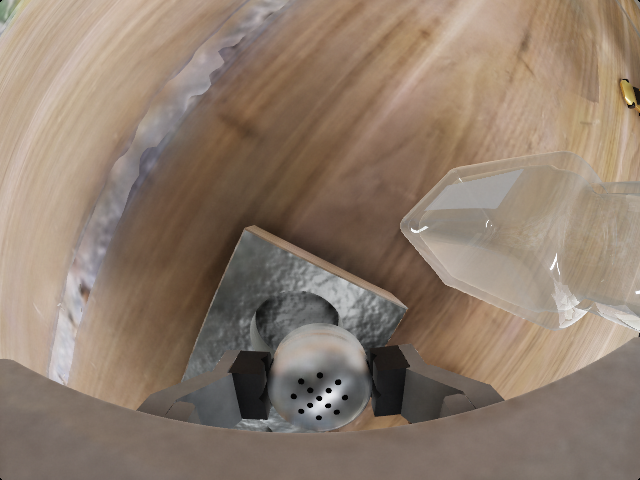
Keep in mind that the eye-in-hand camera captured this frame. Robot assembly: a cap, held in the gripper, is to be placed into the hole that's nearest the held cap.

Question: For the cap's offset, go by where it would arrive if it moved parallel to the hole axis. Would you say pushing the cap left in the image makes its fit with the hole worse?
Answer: No
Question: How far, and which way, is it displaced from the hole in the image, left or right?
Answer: 7.3 mm right
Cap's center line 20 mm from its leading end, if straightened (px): (325, 402)
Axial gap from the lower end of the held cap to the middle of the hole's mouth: 6.0 mm
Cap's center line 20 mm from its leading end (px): (319, 394)
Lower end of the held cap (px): (320, 367)
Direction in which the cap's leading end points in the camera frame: [0.01, 0.05, 1.00]
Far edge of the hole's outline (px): (300, 373)
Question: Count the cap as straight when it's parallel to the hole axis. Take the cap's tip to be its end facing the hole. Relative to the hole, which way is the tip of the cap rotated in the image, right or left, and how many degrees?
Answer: Right, 4 degrees
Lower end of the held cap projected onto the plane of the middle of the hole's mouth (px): (318, 358)
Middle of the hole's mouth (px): (296, 335)
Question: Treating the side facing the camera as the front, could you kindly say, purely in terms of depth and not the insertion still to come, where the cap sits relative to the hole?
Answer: Behind it
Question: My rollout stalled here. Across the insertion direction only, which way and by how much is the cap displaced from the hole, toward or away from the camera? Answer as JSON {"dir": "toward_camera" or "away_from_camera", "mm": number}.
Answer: {"dir": "away_from_camera", "mm": 10.4}
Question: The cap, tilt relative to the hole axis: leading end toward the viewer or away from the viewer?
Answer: Away
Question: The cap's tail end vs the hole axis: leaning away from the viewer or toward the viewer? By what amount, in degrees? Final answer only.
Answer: Toward, 9°
